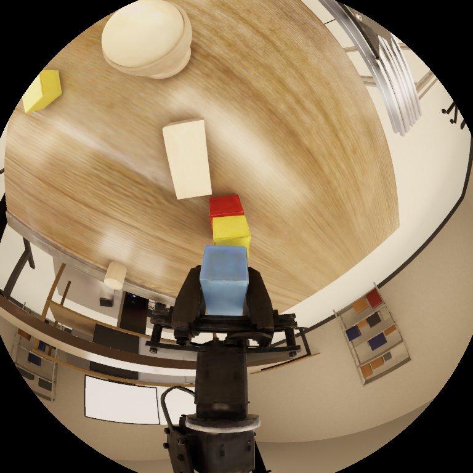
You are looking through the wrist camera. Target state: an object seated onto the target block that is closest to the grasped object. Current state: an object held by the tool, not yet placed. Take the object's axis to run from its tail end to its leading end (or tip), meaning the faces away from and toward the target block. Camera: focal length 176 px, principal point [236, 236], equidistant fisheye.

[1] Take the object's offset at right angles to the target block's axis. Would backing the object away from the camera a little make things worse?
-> No

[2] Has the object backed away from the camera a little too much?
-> No

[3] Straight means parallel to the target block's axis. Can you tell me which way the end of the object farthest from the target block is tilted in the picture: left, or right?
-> Left

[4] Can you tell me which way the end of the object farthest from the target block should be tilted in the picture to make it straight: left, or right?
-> Right

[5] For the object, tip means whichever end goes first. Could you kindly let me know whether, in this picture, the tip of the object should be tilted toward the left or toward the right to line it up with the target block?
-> The tip should be tilted toward the left.

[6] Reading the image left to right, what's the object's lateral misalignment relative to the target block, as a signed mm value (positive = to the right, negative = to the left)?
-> -6.5 mm

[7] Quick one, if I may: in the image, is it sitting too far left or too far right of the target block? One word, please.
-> left

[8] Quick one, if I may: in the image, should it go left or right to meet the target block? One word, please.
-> right
